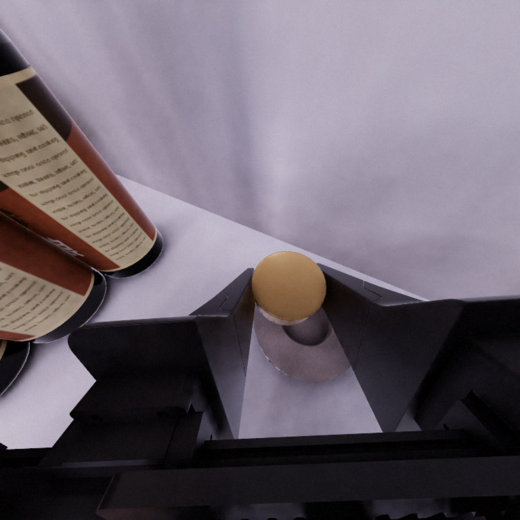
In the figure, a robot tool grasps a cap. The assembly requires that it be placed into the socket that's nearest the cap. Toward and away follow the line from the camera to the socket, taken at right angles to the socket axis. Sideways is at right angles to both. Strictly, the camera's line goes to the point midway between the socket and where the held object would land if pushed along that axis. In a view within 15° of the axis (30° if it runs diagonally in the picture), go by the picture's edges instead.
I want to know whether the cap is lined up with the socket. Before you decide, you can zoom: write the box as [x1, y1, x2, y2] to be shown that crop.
[210, 220, 380, 390]
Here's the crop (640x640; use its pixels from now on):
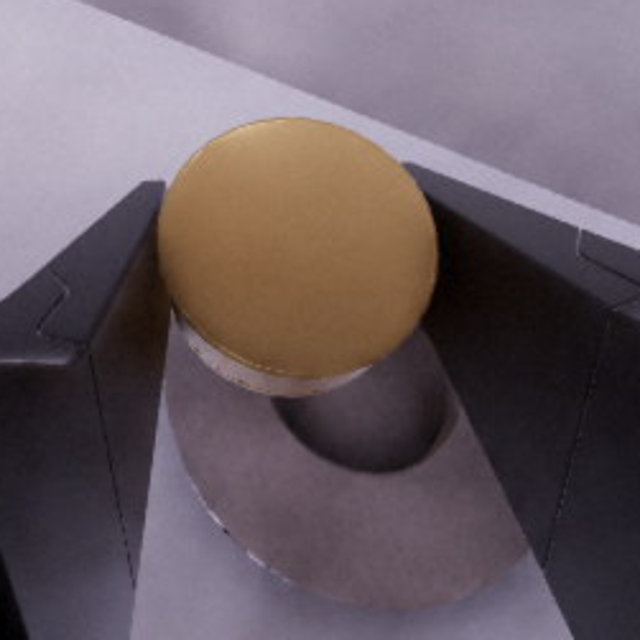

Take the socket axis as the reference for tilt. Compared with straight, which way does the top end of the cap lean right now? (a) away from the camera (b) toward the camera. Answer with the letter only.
b

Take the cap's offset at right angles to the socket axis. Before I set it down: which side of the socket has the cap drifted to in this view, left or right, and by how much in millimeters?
Left, 19.0 millimeters

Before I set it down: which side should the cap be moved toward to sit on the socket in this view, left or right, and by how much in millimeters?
Right, 19.0 millimeters

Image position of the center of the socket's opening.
(360, 365)

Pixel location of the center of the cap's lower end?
(281, 278)

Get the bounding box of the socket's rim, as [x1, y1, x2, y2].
[262, 274, 463, 472]

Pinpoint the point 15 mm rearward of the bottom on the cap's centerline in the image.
(289, 251)

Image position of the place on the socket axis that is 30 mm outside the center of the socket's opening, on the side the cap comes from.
(397, 319)

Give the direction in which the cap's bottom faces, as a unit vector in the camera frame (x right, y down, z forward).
[0.06, 0.45, 0.89]

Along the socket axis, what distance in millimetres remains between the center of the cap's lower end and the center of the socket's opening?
30.4 mm

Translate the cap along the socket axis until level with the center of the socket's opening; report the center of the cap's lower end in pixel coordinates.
(269, 331)

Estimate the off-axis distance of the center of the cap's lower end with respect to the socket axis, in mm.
19.3
